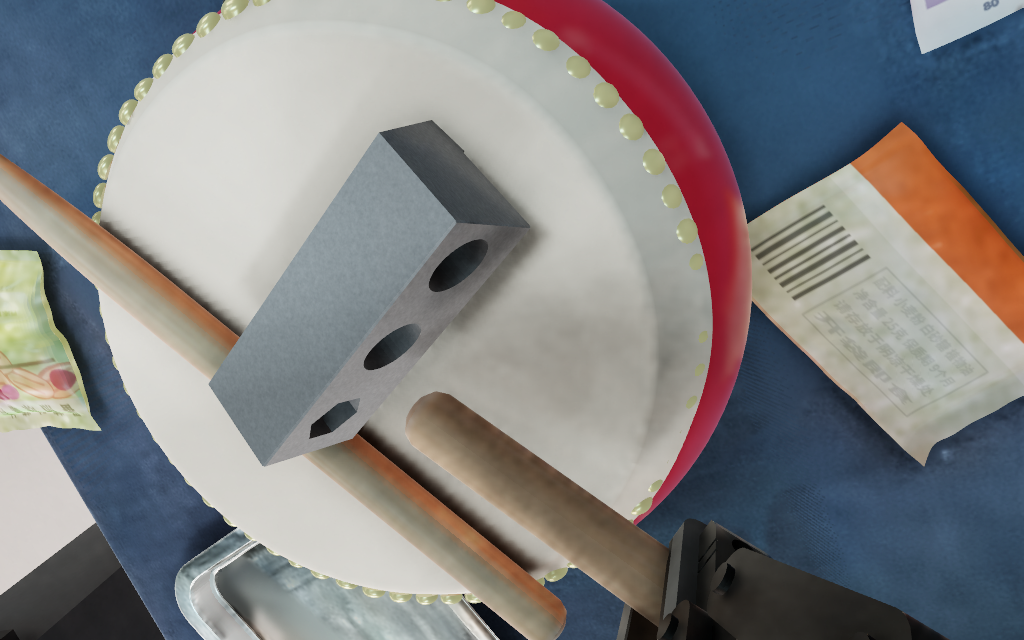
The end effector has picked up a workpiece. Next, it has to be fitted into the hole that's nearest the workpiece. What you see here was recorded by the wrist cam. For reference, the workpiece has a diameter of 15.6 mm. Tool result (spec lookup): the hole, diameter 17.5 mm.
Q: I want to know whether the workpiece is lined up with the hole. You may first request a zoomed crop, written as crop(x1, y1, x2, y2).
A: crop(240, 240, 630, 630)
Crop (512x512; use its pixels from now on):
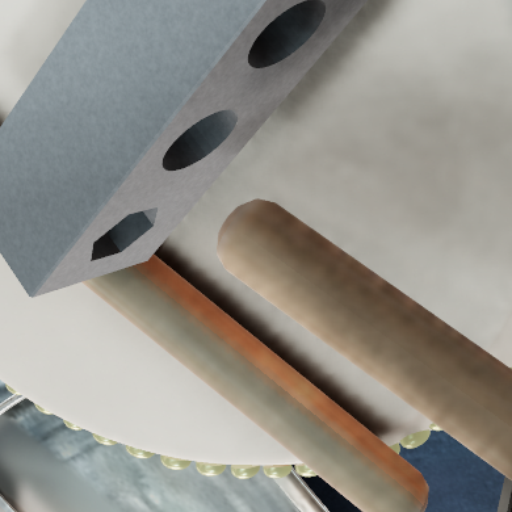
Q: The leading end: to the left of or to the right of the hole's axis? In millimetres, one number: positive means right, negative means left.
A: -4.9
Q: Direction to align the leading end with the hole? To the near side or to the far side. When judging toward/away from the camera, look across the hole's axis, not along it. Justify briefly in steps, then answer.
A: Leading end at (231, 221), hole at (200, 140)
Gap along the axis ≈ 15.7 mm
Pushed straight in, it lands at (184, 160)
Its miss has a component of 5.8 px to the far side
Scale that way ≈ 1.83 px/mm
Offset = 5.8 / 1.83 = 3.2 mm
Final answer: near side
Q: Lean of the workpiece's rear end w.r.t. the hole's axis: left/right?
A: right
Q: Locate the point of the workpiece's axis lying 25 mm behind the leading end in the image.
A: (336, 297)
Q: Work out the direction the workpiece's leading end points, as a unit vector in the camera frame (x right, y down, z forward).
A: [-0.81, -0.53, 0.23]
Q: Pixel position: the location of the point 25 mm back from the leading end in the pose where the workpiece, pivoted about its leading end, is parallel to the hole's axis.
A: (310, 325)
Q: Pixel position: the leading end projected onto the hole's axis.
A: (248, 202)
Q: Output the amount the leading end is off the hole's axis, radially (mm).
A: 5.8
